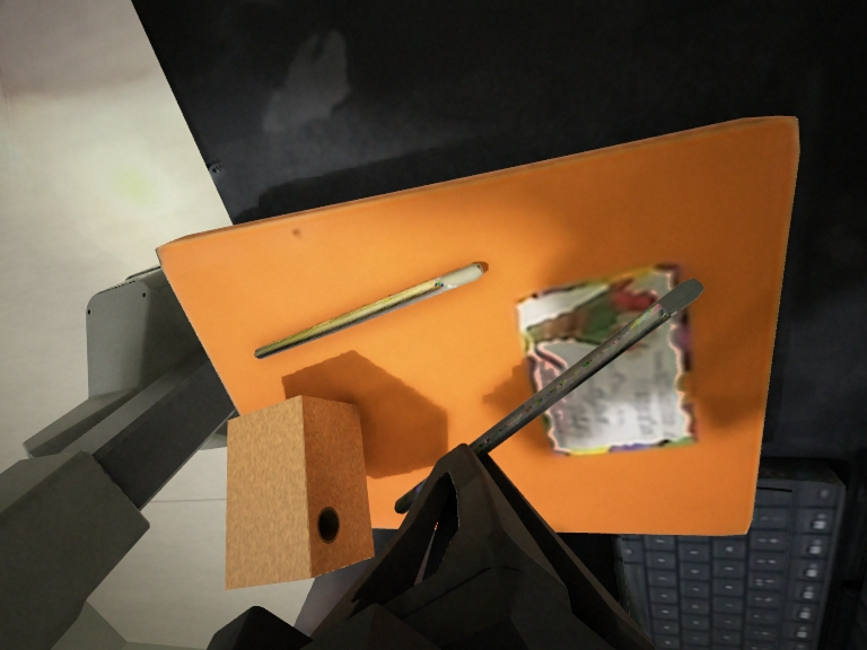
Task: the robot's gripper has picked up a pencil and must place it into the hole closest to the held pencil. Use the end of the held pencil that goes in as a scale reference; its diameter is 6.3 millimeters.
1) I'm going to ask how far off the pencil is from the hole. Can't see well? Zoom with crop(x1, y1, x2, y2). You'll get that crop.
crop(230, 410, 410, 590)
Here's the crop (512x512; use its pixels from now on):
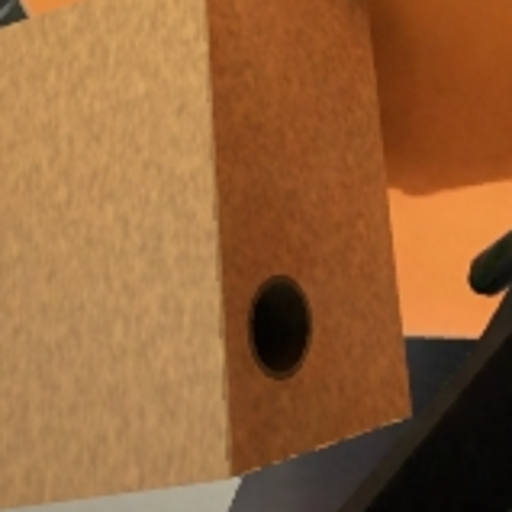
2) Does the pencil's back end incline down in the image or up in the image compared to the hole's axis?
Up
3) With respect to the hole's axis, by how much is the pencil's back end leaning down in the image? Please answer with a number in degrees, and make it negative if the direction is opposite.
-20
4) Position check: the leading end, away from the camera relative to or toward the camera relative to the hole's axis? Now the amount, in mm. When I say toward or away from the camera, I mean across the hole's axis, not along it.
5.0 mm away
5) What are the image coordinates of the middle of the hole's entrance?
(281, 326)
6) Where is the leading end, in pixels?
(476, 283)
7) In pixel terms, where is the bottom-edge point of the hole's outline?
(284, 372)
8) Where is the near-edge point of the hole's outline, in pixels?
(252, 332)
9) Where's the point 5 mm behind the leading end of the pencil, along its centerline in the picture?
(501, 264)
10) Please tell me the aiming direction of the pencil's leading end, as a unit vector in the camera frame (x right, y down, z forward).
[-0.72, 0.64, 0.27]
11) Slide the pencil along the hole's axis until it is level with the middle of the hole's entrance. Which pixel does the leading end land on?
(303, 316)
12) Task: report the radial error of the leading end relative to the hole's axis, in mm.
5.0
